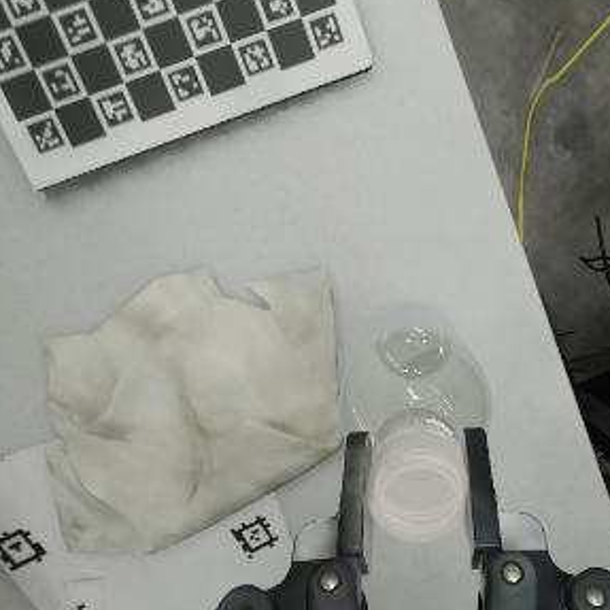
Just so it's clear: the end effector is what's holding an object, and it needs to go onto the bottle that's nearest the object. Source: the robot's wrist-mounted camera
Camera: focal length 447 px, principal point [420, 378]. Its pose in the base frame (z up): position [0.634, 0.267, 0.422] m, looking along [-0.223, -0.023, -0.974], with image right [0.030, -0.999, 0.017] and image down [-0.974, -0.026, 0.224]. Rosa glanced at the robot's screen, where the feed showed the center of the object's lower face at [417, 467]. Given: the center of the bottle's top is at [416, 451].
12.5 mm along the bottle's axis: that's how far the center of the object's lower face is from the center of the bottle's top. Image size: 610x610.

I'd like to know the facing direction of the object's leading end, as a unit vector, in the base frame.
[0.11, 0.01, -0.99]
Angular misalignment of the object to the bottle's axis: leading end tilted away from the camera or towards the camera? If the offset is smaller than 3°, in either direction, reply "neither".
towards
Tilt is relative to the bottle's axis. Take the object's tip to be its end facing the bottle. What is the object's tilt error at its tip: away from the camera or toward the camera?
The tip is off by 6° toward the camera.
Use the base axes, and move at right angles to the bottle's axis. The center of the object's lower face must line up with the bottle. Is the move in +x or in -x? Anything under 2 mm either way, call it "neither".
neither
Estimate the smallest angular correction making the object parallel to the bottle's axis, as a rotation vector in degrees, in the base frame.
[-1, 6, 0]
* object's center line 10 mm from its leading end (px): [418, 484]
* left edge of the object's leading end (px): [370, 468]
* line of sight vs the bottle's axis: 22°
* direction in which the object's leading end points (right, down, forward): [-0.02, -0.33, 0.94]
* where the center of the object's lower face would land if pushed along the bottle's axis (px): [417, 452]
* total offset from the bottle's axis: 0.5 mm
